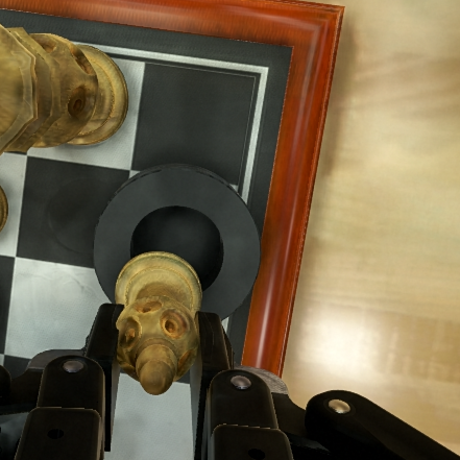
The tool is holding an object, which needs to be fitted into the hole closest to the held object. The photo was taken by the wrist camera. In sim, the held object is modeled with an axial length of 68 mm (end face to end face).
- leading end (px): (158, 292)
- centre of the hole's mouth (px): (176, 252)
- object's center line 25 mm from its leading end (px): (157, 317)
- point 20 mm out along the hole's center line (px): (176, 269)

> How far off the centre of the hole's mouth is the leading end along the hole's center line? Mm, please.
Hard to tell when looking along the axis: about 0 to 13 mm. A look from the side would help.
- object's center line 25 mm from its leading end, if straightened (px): (155, 321)
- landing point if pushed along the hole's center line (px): (158, 284)

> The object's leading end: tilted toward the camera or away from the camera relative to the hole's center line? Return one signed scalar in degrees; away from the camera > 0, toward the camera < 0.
+3

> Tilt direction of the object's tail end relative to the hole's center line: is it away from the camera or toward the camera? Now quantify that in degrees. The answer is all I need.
toward, 3°

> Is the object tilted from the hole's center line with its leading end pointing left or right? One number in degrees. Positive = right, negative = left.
-1

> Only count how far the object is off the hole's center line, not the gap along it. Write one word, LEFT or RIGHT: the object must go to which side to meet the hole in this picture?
RIGHT

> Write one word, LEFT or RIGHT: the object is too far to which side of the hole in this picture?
LEFT

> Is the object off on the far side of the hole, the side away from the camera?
Yes

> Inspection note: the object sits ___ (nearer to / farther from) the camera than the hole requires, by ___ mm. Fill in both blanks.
Farther from, 12 mm
